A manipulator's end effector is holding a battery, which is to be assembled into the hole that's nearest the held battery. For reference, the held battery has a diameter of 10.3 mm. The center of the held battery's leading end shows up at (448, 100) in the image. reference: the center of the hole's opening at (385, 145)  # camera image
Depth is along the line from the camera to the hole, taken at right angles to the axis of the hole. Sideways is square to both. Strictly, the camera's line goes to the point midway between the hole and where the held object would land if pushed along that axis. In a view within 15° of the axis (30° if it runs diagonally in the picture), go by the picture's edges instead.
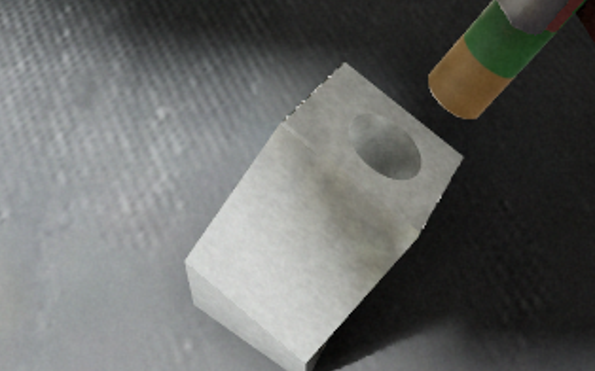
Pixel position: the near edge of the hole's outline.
(368, 166)
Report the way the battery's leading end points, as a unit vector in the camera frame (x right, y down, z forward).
[-0.56, 0.71, 0.43]
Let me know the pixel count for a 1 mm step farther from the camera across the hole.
3.5
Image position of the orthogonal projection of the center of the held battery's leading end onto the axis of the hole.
(431, 88)
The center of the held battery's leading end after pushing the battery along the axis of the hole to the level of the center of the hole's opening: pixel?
(401, 158)
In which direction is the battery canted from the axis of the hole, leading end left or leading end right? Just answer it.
Left
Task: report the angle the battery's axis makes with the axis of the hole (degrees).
3.2 degrees
